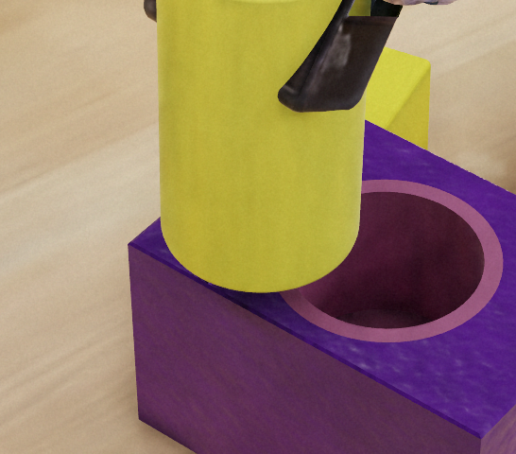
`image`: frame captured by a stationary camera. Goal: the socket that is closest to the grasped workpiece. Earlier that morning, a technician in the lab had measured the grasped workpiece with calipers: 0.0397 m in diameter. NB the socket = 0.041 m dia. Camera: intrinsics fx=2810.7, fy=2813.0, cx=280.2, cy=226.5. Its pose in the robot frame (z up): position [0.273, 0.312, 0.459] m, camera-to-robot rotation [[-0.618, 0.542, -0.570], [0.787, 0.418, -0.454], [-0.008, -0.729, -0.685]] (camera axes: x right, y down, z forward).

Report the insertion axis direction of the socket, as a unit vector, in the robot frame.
[0.00, 0.00, -1.00]
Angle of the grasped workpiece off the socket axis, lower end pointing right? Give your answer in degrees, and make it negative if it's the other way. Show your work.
Lower end at x=259, y=223
50 mm back along its center line: x=262, y=34
If it were straight, that would be at x=256, y=28
The difference has a component of 6.4 px right
At about 5.34 px/mm, that's 6.4 / 5.34 = 1.2 mm
Its tail end leans asin(1.2 / 50) = 1° that way, so its lower end points left
Answer: -1
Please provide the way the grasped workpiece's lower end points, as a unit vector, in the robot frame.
[-0.01, -0.04, -1.00]
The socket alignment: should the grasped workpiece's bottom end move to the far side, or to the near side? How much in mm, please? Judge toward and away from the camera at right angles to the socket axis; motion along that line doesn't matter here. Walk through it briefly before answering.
Lower end at x=259, y=223, socket at x=385, y=258
Gap along the axis ≈ 21.0 mm
Pushed straight in, it lands at x=261, y=298
Its miss has a component of 40.4 px to the near side
Scale that way ≈ 3.39 px/mm
Offset = 40.4 / 3.39 = 11.9 mm
Answer: far side, 11.9 mm
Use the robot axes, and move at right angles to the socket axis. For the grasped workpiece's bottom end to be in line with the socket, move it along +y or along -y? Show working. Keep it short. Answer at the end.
Move right ≈ 25.7 mm, along [-0.61, 0.79, 0.00]
Move to the far side ≈ 11.9 mm, along [-0.79, -0.61, 0.00]
y: 25.7 × 0.79 + 11.9 × -0.61 = 13.0 mm
Answer: +y
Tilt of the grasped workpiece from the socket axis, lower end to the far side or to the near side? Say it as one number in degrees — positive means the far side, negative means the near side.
2
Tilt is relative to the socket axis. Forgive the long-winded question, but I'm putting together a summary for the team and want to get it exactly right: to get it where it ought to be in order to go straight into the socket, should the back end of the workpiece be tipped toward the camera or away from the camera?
Away
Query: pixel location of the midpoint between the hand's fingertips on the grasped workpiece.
x=244, y=67
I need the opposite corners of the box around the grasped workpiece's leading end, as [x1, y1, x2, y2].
[160, 154, 358, 295]
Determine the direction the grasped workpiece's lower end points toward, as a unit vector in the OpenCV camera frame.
[-0.02, 0.70, 0.71]
